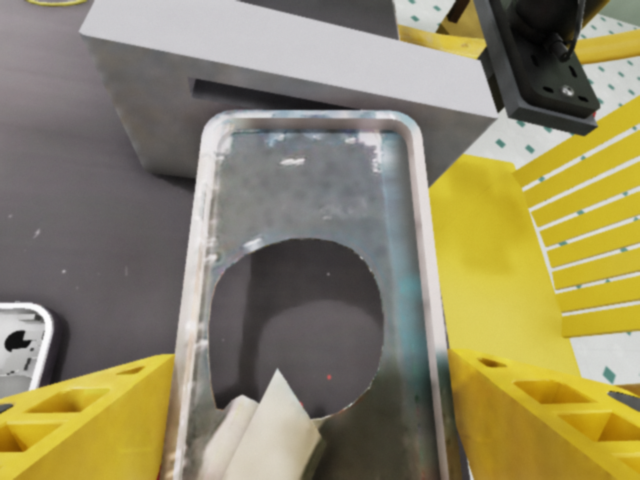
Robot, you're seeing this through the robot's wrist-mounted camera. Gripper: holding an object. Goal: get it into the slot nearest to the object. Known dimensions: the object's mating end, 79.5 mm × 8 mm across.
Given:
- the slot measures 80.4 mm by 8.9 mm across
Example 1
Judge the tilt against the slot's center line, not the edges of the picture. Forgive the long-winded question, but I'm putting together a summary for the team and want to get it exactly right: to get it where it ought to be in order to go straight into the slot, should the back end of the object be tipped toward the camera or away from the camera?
Toward

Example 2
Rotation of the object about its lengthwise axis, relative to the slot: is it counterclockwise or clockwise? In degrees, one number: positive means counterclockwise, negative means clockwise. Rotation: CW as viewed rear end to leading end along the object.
12

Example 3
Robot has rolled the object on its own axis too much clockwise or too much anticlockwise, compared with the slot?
anticlockwise

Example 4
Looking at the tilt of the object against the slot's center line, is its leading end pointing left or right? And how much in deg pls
Left, 1°
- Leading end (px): [312, 117]
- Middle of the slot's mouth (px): [298, 107]
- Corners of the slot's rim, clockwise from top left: [187, 76], [398, 116], [389, 132], [191, 97]
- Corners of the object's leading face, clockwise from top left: [220, 109], [403, 110], [398, 124], [226, 123]
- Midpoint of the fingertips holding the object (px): [311, 365]
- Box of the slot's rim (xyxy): [187, 76, 398, 132]
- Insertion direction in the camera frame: [0.00, -0.91, 0.41]
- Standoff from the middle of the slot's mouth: 5 mm
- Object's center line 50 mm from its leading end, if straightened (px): [311, 235]
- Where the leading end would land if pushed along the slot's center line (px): [312, 107]
